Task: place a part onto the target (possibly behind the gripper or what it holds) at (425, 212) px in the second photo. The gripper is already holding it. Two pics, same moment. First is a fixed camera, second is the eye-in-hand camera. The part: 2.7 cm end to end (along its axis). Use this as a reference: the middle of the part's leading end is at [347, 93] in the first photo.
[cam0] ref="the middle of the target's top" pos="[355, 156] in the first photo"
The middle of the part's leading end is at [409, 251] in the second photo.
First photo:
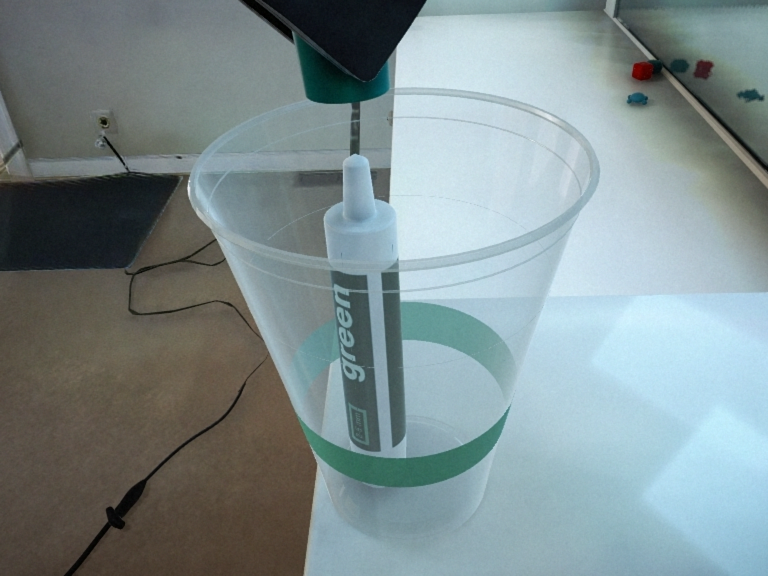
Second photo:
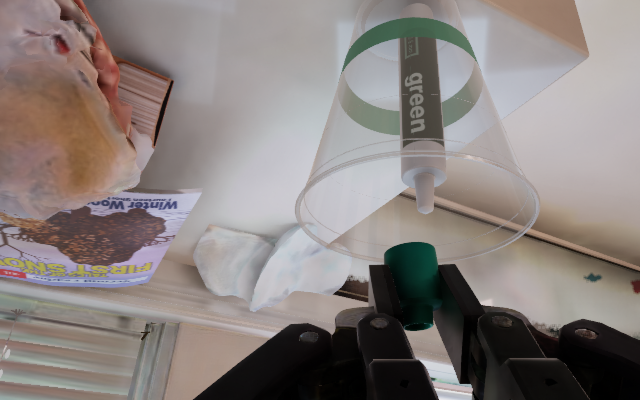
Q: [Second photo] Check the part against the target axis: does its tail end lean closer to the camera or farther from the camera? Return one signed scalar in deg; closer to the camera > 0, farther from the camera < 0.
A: 1.3
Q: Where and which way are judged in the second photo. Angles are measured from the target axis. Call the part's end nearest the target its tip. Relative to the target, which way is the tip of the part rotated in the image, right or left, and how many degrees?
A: Left, 4.4 degrees
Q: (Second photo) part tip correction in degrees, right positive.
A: 4.4
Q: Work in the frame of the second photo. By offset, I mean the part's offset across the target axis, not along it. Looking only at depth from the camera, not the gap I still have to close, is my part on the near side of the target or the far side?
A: It's on the near side.
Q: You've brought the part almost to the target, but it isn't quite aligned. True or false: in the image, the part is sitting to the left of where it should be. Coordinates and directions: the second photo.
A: True
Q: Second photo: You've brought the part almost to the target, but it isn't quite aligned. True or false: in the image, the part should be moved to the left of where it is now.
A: False
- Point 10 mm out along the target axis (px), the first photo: [351, 114]
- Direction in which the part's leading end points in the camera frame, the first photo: [0.11, 0.84, 0.53]
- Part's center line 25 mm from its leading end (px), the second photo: [416, 320]
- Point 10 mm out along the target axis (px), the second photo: [426, 236]
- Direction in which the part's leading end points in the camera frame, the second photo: [0.00, -0.86, 0.52]
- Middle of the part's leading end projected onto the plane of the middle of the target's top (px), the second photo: [407, 207]
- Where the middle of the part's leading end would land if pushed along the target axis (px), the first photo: [354, 171]
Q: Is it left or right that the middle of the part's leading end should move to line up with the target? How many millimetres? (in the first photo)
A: 0 mm
